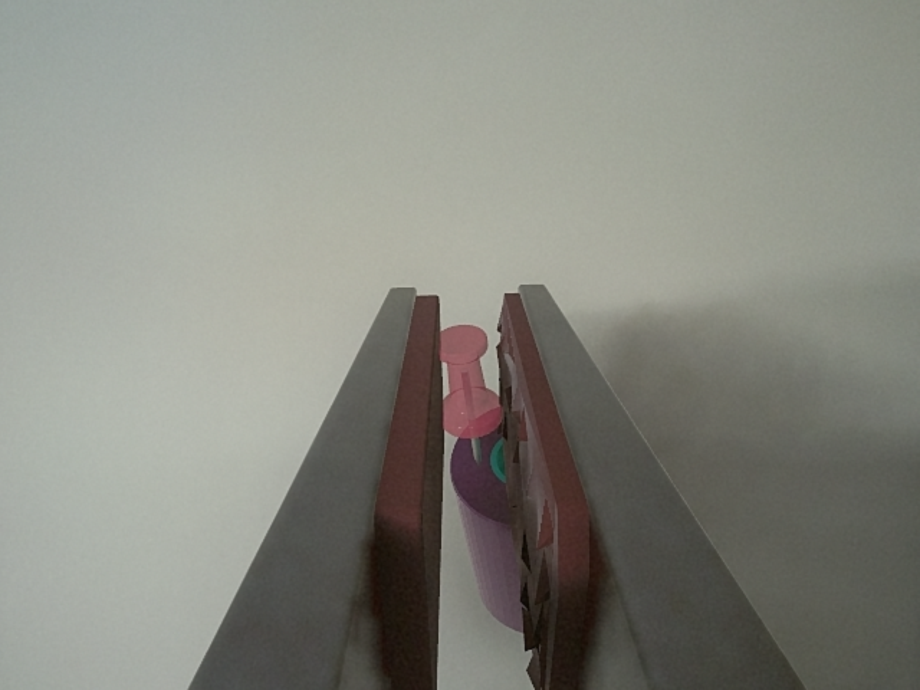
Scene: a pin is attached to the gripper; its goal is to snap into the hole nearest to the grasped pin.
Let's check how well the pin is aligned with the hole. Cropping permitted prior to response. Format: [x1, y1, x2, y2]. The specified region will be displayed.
[300, 290, 630, 620]
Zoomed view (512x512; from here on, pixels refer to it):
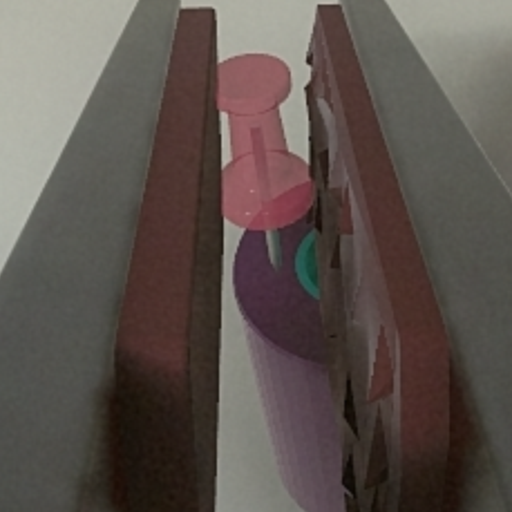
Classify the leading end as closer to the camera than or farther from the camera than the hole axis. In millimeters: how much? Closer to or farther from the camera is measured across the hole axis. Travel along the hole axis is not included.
closer, 2.9 mm
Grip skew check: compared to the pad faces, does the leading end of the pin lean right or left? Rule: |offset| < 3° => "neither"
right
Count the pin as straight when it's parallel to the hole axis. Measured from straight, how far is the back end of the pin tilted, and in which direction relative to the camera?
5°, away from the camera
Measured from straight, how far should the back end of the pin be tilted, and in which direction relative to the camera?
5°, toward the camera
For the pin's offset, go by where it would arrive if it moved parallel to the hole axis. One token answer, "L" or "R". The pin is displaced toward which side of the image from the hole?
L
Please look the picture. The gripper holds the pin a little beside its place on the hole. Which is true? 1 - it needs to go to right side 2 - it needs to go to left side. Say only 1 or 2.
1
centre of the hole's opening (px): (352, 260)
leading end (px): (278, 277)
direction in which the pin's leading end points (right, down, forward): [0.12, 0.82, 0.57]
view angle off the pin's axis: 43°
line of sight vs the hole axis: 38°
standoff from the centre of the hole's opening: 2.5 mm
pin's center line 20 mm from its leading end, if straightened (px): (251, 125)
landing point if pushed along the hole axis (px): (281, 293)
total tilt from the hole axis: 6°
